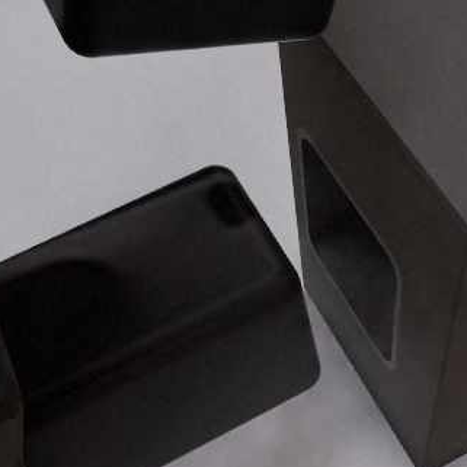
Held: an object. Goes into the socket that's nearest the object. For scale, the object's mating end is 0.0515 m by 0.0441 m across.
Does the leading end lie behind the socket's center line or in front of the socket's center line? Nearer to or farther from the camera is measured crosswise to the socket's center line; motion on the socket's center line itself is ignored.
in front
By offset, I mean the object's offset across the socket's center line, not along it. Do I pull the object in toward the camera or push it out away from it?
Push it out away from the camera, 12.3 mm.
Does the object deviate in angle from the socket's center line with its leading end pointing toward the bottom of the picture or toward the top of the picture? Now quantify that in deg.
1° up
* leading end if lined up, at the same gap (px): (276, 288)
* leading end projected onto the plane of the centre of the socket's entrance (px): (351, 235)
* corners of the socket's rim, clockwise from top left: (299, 128), (398, 268), (390, 368), (309, 243)
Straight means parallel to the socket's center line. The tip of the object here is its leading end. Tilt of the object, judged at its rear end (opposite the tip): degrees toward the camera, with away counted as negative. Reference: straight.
-2°
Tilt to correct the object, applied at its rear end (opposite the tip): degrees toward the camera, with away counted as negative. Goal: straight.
2°
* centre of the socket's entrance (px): (347, 254)
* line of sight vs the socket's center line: 76°
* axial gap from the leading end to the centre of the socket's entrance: 21.1 mm
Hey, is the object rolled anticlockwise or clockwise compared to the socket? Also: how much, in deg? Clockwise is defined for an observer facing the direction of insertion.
5° anticlockwise
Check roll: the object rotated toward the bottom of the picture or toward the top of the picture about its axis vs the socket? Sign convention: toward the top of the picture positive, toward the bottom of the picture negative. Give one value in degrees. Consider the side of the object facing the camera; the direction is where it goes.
+5
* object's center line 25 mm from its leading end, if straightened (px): (185, 315)
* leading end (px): (277, 271)
